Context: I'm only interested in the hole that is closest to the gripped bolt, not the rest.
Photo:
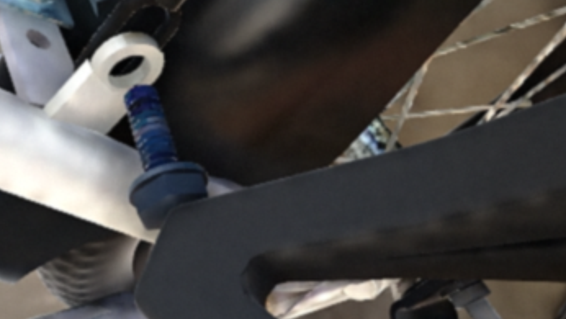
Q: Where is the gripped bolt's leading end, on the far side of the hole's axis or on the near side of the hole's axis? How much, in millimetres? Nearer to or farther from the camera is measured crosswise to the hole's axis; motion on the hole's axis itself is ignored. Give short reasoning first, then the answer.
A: Leading end at x=140, y=96, hole at x=129, y=72
Gap along the axis ≈ 3.7 mm
Pushed straight in, it lands at x=132, y=80
Its miss has a component of 8.8 px to the far side
Scale that way ≈ 3.94 px/mm
Offset = 8.8 / 3.94 = 2.2 mm
Answer: 2.2 mm to the far side
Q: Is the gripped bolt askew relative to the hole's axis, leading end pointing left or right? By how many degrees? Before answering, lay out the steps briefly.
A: Leading end at x=140, y=96
20 mm back along its center line: x=172, y=202
If it were straight, that would be at x=190, y=196
The difference has a component of 18.9 px left
At about 7.0 px/mm, that's 18.9 / 7.0 = 2.7 mm
Its back end leans asin(2.7 / 20) = 8° that way, so its leading end points right
Answer: 8° right
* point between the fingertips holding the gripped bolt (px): x=156, y=257
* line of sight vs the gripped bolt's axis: 51°
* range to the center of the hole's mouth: 8.3 cm
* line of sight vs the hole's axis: 50°
